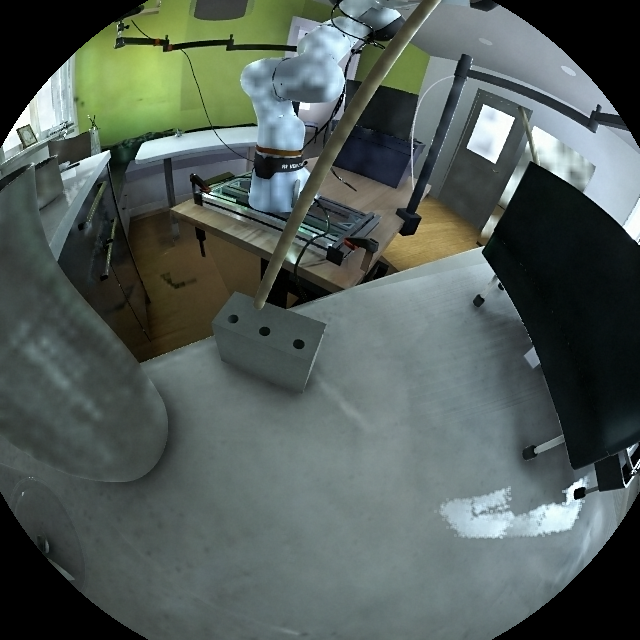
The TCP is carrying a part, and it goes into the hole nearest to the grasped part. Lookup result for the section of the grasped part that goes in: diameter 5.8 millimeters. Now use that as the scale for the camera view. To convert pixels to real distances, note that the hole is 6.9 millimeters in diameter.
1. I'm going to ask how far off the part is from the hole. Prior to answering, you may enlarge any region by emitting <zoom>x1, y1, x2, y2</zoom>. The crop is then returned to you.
<zoom>220, 250, 320, 350</zoom>
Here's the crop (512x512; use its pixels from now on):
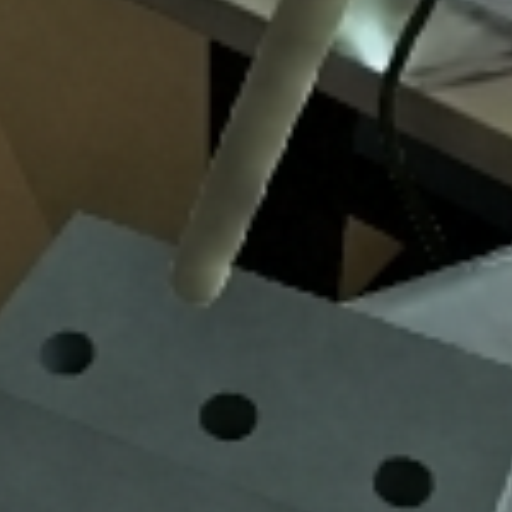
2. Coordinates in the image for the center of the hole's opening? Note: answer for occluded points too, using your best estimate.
(228, 416)
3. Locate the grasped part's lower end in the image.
(190, 291)
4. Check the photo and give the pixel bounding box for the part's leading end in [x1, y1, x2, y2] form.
[163, 272, 216, 312]
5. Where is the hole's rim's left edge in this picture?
(198, 416)
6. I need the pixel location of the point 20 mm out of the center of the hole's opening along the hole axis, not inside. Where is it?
(229, 300)
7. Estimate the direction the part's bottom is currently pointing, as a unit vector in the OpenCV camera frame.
[-0.44, 0.67, 0.60]
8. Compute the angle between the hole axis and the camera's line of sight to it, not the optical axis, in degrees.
36°
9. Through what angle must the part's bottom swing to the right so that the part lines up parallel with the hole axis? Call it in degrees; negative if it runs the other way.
17
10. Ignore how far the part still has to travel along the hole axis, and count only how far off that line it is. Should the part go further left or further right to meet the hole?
right
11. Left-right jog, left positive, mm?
-4 mm
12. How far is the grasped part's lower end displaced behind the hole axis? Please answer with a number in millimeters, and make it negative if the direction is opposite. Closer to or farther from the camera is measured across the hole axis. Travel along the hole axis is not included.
1
